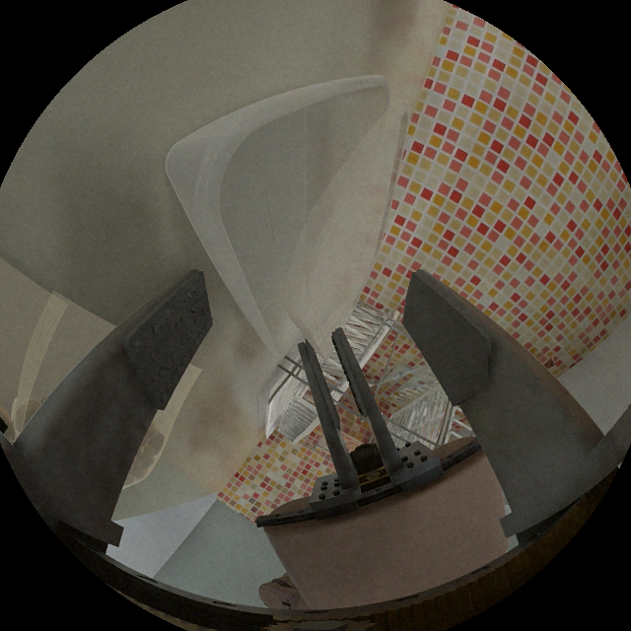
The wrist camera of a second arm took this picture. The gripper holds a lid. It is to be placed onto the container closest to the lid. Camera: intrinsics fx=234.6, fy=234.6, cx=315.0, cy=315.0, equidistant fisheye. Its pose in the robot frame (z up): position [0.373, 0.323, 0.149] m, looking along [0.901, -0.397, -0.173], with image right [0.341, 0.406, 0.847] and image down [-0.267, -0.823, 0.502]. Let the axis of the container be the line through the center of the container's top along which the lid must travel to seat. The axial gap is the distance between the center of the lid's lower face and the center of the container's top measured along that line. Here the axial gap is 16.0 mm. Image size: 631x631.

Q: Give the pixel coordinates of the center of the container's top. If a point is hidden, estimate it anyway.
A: (325, 245)
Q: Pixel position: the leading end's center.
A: (357, 259)
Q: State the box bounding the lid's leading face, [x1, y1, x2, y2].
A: [263, 87, 406, 360]
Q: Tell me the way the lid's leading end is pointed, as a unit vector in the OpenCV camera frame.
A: [-0.89, -0.41, 0.21]
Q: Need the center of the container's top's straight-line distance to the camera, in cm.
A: 12.9 cm
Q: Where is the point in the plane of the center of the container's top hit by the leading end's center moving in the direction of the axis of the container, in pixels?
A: (334, 247)
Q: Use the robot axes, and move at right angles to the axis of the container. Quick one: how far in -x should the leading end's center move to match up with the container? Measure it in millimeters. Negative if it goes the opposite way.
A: 20.0
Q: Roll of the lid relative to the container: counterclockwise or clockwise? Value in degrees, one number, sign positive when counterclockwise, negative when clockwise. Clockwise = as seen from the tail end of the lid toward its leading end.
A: 9
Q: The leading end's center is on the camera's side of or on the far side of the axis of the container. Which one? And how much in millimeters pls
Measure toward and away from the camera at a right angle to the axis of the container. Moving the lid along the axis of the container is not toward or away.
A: far side, 20.0 mm
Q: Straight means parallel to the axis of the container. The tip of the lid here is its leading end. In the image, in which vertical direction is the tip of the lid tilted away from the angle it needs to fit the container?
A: Down
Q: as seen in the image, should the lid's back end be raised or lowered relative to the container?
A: it should be lowered.
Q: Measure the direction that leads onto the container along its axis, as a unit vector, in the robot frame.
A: [0.00, 0.00, -1.00]
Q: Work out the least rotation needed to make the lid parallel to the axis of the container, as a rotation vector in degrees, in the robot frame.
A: [6, 0, 0]
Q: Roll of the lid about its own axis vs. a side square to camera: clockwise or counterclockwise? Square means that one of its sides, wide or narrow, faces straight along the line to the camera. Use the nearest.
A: clockwise
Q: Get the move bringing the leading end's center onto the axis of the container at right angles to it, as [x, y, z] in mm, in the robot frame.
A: [-20.0, 1.1, 0.0]
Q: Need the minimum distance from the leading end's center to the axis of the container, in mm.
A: 20.1 mm
